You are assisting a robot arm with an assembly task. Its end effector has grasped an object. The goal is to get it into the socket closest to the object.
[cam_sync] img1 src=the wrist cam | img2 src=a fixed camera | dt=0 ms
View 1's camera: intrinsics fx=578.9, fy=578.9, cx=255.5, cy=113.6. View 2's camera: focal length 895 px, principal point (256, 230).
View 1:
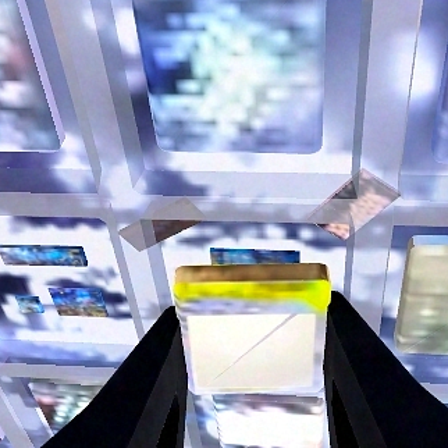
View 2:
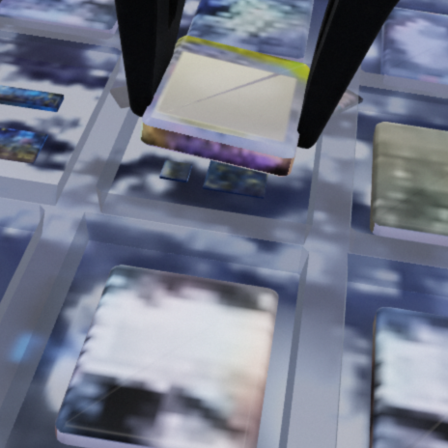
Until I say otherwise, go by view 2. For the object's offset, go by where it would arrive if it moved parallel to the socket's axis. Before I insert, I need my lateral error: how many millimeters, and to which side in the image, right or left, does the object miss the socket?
1 mm, right
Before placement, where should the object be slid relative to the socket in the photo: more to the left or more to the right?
It should be slid more to the left.
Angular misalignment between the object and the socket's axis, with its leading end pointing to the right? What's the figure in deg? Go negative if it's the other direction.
-5
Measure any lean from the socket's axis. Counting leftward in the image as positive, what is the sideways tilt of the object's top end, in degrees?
-5°
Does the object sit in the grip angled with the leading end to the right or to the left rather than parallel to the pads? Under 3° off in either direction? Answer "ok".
ok
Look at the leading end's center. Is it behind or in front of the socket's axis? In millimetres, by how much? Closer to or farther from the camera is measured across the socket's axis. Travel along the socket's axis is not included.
behind, 1 mm
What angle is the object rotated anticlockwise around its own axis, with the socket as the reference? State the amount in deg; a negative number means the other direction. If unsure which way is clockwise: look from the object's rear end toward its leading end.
-1
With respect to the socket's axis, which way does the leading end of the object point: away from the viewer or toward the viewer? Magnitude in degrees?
toward, 1°
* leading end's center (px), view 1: (253, 320)
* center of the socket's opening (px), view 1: (252, 307)
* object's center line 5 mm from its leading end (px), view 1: (254, 344)
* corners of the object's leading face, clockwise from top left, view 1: (174, 262), (329, 259), (321, 369), (190, 371)
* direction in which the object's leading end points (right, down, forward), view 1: [0.00, -0.56, 0.83]
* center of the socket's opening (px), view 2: (223, 129)
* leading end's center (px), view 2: (228, 113)
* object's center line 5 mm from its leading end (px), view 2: (233, 90)
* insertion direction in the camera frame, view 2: [-0.10, 0.76, 0.65]
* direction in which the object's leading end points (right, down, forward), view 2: [-0.19, 0.75, 0.63]
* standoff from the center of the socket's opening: 3 mm
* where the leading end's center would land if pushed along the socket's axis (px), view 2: (227, 128)
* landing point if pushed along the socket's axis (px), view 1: (255, 305)
